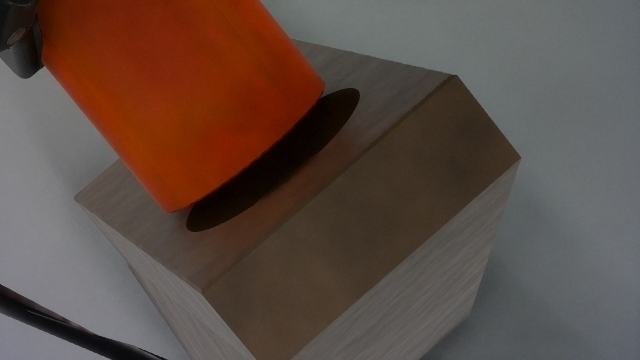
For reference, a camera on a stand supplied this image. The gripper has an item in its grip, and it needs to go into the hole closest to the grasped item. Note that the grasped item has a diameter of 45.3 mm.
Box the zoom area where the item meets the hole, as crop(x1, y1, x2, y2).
crop(50, 0, 400, 350)
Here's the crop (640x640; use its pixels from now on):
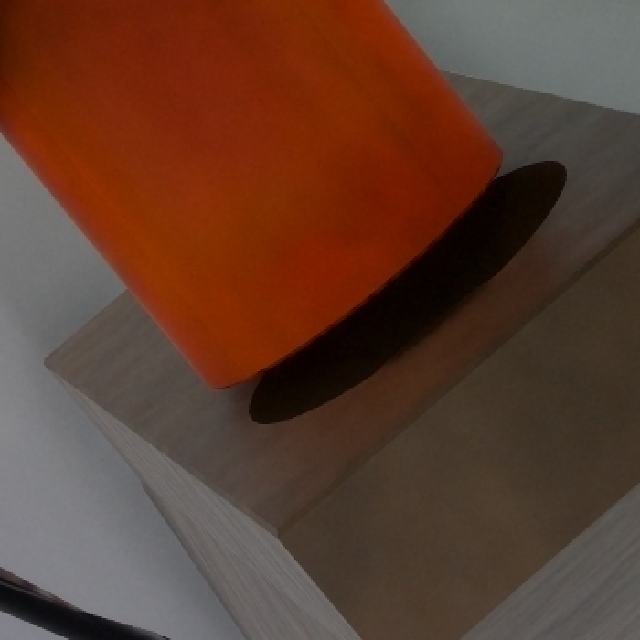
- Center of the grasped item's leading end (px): [356, 270]
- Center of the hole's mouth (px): [406, 290]
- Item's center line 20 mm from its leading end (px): [253, 141]
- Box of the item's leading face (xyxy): [209, 150, 505, 391]
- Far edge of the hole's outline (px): [378, 257]
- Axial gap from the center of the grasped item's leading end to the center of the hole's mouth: 3 mm
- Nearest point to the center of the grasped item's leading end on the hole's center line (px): [393, 274]
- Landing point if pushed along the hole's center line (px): [369, 286]
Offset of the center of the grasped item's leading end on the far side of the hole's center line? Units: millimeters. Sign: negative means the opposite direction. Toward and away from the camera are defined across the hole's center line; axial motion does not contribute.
14
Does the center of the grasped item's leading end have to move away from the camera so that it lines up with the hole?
No
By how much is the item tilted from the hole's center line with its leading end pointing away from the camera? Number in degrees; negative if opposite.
-3.3
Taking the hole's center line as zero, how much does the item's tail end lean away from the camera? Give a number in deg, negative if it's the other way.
3.3
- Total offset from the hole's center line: 14 mm
